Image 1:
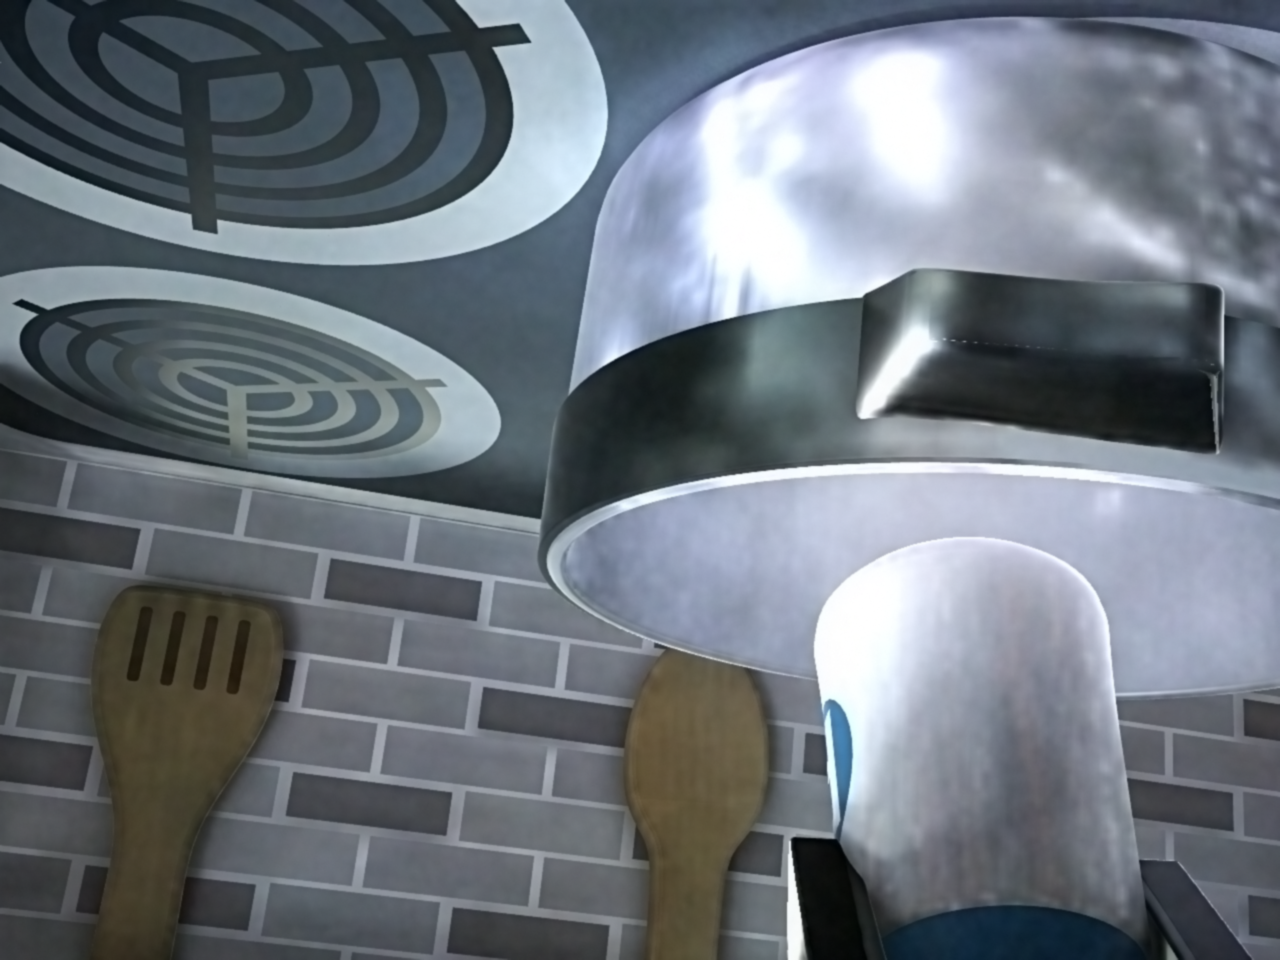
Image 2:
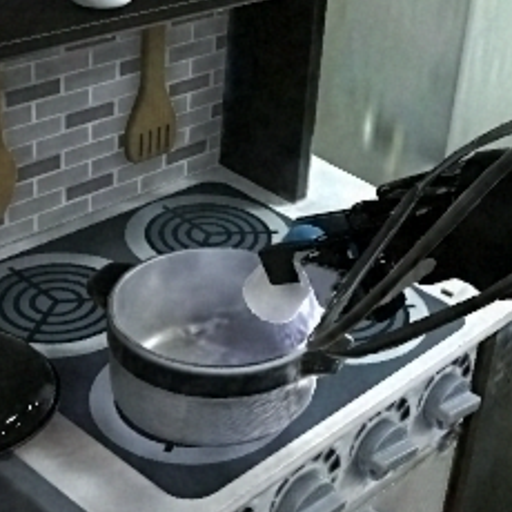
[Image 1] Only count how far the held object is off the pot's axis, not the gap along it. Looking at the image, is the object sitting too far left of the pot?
Yes
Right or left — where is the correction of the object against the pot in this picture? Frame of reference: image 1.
Right
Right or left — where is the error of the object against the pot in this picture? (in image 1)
Left
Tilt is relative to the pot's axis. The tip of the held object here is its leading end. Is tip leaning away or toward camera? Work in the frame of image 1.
away
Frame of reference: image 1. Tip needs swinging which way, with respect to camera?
Toward the camera.
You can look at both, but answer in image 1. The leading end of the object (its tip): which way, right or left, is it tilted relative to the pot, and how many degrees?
Left, 7°
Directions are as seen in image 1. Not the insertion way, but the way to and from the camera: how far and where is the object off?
28 mm too close to the camera
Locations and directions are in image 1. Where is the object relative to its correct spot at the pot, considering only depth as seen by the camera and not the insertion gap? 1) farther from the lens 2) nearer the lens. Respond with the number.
2
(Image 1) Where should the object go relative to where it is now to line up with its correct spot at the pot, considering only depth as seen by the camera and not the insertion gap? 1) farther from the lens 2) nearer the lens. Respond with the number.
1
